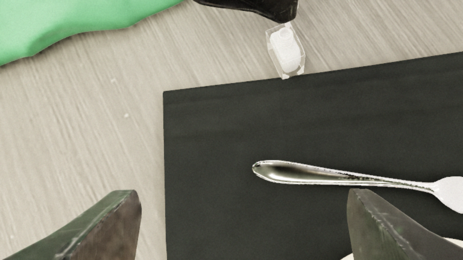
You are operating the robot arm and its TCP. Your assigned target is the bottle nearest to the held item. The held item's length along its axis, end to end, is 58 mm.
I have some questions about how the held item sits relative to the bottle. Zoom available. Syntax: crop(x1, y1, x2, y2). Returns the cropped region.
crop(240, 0, 340, 100)
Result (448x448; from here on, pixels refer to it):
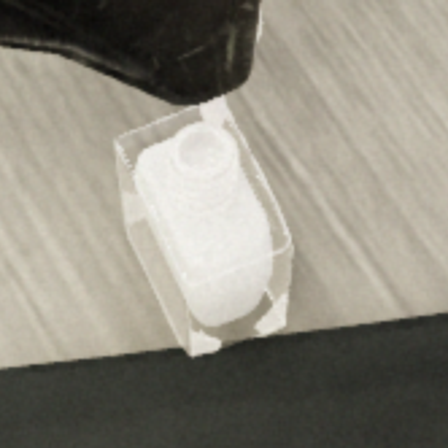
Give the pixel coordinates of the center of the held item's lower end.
[214, 124]
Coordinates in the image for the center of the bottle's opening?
[201, 148]
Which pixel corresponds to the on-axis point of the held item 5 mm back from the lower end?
[213, 107]
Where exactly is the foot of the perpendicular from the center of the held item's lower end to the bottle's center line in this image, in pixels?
[201, 125]
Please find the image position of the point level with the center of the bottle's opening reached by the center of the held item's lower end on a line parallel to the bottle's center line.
[214, 148]
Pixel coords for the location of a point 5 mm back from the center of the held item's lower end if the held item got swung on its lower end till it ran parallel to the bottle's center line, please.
[213, 107]
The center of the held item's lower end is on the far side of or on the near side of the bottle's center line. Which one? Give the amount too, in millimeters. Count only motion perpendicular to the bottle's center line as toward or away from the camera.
Far side, 0.1 mm
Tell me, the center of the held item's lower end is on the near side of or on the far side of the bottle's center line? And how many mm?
Far side, 0.1 mm
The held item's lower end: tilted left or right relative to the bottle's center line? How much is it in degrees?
Right, 1°
